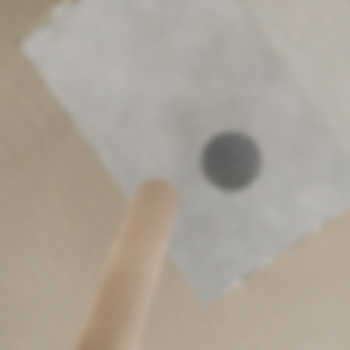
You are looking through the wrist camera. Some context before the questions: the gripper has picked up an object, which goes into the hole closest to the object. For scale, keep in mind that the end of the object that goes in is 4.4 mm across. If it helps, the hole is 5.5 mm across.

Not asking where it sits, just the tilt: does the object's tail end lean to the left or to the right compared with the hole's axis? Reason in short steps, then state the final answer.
Leading end at (157, 197)
30 mm back along its center line: (119, 310)
If it were straight, that would be at (95, 277)
The difference has a component of 24.0 px to the right
At about 12.54 px/mm, that's 24.0 / 12.54 = 1.9 mm
Its tail end leans asin(1.9 / 30) = 4° that way, so its leading end points to the left
=> Right

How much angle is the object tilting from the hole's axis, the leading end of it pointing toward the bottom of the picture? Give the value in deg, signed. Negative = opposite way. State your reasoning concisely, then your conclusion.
Leading end at (157, 197)
30 mm back along its center line: (119, 310)
If it were straight, that would be at (95, 277)
The difference has a component of 31.7 px toward the bottom of the picture
At about 12.43 px/mm, that's 31.7 / 12.43 = 2.6 mm
Its tail end leans asin(2.6 / 30) = 5° that way, so its leading end points toward the top of the picture
=> -5

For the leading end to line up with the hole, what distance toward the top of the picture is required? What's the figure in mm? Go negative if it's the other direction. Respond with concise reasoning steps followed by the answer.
Leading end at (157, 197), hole at (231, 161)
Gap along the axis ≈ 8.4 mm
Pushed straight in, it lands at (172, 177)
Its miss has a component of 18.9 px toward the bottom of the picture
Scale that way ≈ 11.15 px/mm
Offset = 18.9 / 11.15 = 1.7 mm
=> 1.7

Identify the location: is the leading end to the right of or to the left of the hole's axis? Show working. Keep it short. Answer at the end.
Leading end at (157, 197), hole at (231, 161)
Gap along the axis ≈ 8.4 mm
Pushed straight in, it lands at (172, 177)
Its miss has a component of 58.0 px to the left
Scale that way ≈ 11.15 px/mm
Offset = 58.0 / 11.15 = 5.2 mm
=> Left
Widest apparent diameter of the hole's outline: 62 px
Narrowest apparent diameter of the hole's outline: 60 px
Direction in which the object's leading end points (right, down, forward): [0.18, -0.45, 0.88]
